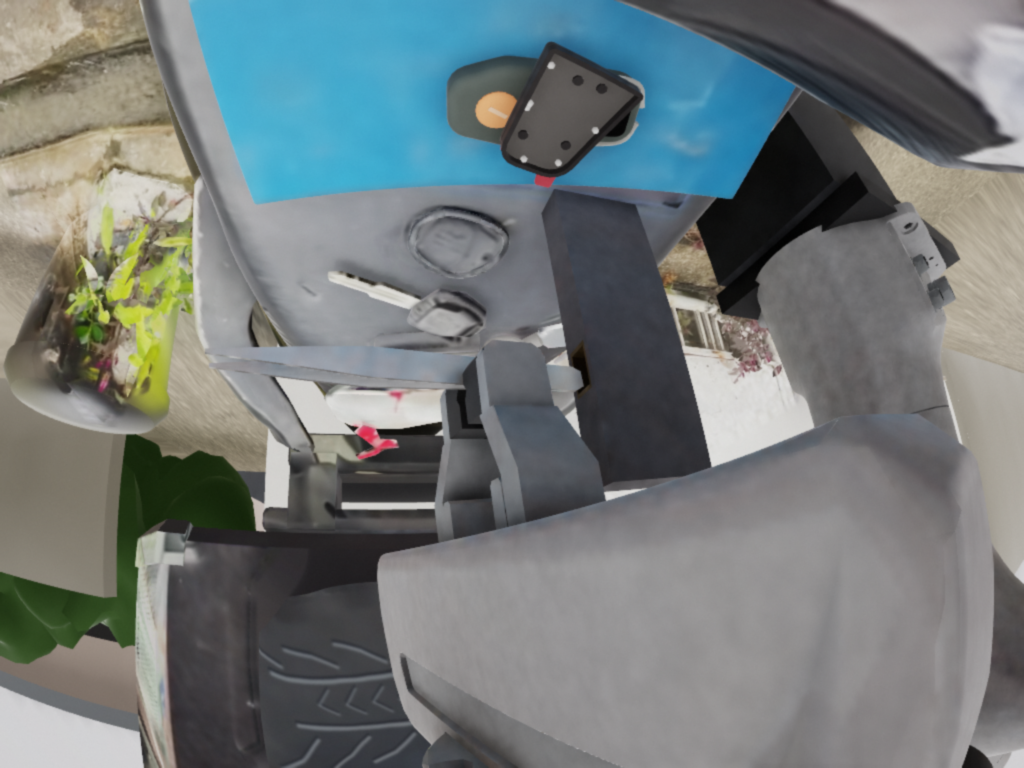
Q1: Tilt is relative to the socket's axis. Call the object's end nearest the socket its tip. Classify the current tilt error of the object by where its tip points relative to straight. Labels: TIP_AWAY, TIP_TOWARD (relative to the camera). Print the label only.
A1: TIP_AWAY

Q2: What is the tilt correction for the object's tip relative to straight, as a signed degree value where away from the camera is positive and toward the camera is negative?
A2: -10°

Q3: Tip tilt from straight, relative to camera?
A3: 10° away from the camera.

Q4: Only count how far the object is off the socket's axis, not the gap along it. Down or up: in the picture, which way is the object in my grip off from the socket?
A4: down

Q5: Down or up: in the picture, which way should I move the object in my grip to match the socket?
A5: up

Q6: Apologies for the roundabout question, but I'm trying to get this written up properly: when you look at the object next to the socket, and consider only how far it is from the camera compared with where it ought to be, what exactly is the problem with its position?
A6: It's too close to the camera

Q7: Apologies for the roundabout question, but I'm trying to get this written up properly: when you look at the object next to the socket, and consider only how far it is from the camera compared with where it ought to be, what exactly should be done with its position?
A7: Move it farther from the camera

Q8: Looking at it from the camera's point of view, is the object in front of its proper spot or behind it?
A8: front
